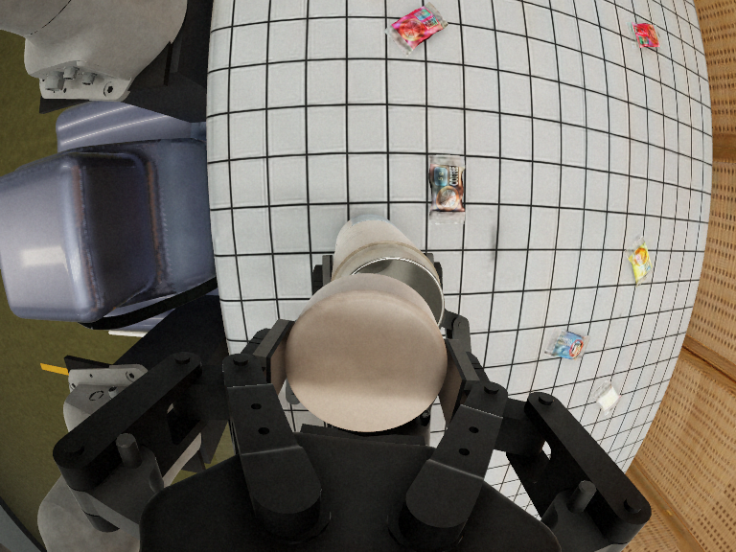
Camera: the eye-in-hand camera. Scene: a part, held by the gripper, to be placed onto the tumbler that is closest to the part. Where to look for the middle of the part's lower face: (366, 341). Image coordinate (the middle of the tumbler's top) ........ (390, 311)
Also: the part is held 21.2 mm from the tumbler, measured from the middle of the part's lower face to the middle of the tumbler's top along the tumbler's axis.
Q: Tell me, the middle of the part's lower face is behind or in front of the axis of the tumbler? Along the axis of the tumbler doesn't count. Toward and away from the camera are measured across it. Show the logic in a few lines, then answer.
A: Leading end at (366, 341), tumbler at (390, 311)
Gap along the axis ≈ 21.2 mm
Pushed straight on, it lands at (364, 322)
Its miss has a component of 5.6 px away from the viewer
Scale that way ≈ 1.82 px/mm
Offset = 5.6 / 1.82 = 3.1 mm
=> Behind

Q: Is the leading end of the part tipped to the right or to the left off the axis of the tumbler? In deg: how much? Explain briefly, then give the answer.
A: Leading end at (366, 341)
20 mm back along its center line: (365, 363)
If it were straight, that would be at (370, 364)
The difference has a component of 4.1 px to the left
At about 2.53 px/mm, that's 4.1 / 2.53 = 1.6 mm
Its rear end leans asin(1.6 / 20) = 5° that way, so its leading end points to the right
=> Right, 5 deg

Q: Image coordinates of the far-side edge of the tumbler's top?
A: (400, 358)

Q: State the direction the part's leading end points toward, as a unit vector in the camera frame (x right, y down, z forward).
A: [0.03, -0.25, 0.97]

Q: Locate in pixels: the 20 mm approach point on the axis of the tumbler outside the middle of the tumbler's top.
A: (396, 327)

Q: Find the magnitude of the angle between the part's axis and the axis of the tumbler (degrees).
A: 5 deg
